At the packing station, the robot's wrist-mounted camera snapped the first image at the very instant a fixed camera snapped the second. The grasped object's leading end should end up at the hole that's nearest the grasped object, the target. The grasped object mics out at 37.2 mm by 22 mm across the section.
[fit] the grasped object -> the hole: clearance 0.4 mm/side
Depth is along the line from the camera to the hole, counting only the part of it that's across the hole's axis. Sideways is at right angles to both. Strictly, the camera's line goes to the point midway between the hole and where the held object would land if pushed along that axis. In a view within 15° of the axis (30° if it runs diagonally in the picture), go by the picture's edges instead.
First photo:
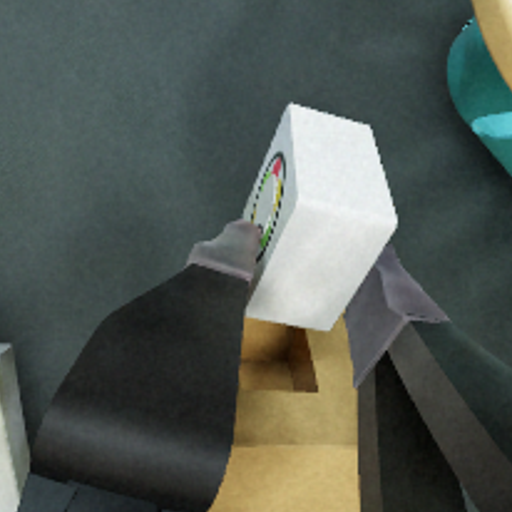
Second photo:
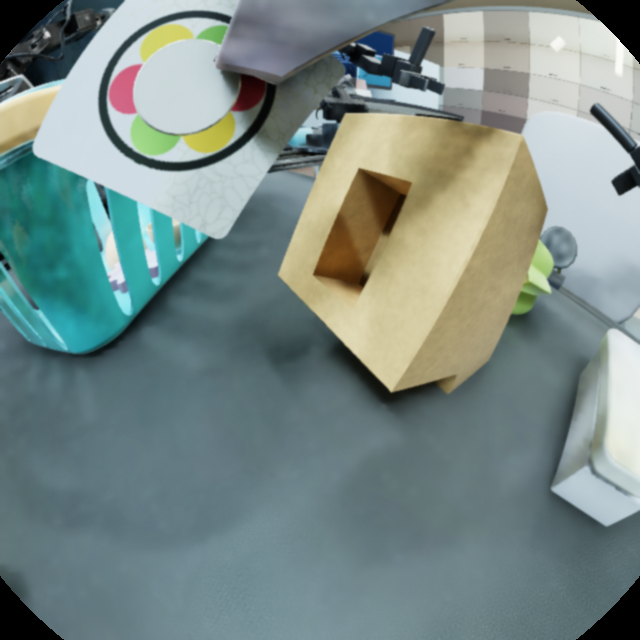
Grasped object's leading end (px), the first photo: (282, 270)
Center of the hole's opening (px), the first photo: (273, 347)
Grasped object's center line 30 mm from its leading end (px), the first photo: (326, 182)
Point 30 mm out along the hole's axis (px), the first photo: (292, 267)
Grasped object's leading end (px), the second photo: (268, 148)
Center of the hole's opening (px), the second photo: (356, 233)
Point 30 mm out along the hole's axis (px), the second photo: (263, 202)
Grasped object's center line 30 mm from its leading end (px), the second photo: (137, 73)
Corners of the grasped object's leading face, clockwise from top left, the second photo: (303, 89), (349, 70), (222, 242), (212, 216)
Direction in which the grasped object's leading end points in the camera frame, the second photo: [0.71, 0.32, 0.63]
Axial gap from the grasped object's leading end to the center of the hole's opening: 35.9 mm
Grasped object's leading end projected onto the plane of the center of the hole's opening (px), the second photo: (385, 203)
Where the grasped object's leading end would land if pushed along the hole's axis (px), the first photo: (258, 371)
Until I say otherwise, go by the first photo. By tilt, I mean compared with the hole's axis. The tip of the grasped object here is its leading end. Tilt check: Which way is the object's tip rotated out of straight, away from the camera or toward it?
The tip is rotated 12° away from the camera.
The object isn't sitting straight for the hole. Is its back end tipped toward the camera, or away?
Toward
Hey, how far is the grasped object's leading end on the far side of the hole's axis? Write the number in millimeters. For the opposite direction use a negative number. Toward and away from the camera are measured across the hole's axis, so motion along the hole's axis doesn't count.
-12.2
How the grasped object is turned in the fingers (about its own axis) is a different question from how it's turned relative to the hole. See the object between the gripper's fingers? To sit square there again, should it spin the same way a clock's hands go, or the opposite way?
It should spin the same way as a clock's hands, by 5°.
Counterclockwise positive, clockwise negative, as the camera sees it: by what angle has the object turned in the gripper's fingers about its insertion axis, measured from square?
5°
